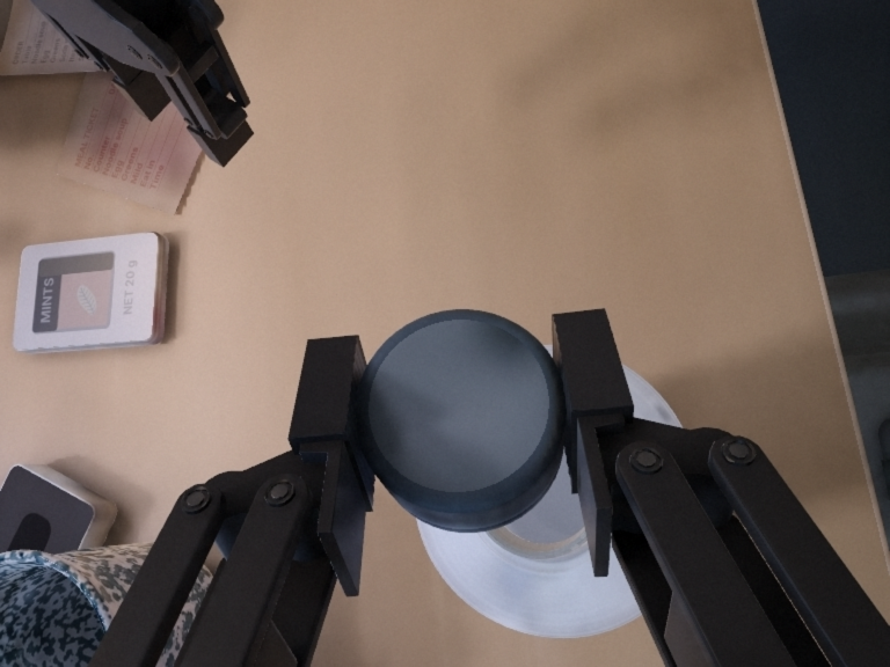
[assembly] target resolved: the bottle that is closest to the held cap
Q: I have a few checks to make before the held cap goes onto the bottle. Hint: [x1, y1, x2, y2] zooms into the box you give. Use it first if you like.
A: [280, 307, 640, 667]
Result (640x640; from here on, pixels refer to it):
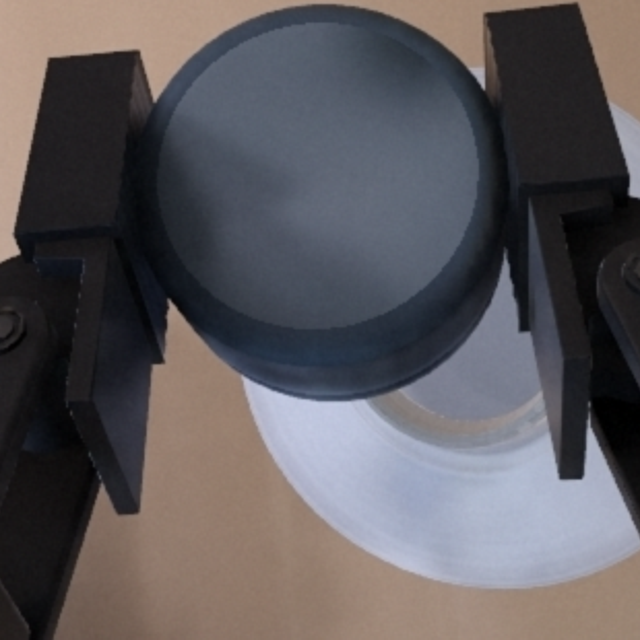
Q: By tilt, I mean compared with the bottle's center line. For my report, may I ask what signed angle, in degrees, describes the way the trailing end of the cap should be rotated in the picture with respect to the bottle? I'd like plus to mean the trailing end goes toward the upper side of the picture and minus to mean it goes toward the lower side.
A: -13°
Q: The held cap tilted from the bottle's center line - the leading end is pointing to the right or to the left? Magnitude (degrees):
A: 5° left
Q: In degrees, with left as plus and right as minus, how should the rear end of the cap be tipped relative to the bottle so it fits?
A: +5°
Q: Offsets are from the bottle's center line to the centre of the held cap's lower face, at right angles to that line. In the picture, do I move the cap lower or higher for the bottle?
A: Move it lower in the picture.
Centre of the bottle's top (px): (455, 323)
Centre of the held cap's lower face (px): (334, 229)
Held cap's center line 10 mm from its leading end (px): (324, 197)
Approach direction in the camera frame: [0.21, 0.19, 0.96]
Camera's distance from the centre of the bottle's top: 12.9 cm
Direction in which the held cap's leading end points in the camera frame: [0.12, 0.41, 0.90]
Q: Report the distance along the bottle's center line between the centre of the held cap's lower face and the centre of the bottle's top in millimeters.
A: Can't tell exactly from nearly end-on: probably 14 to 27 mm. A look from the side would settle it.
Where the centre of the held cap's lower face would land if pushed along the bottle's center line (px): (365, 238)
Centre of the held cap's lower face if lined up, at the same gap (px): (437, 328)
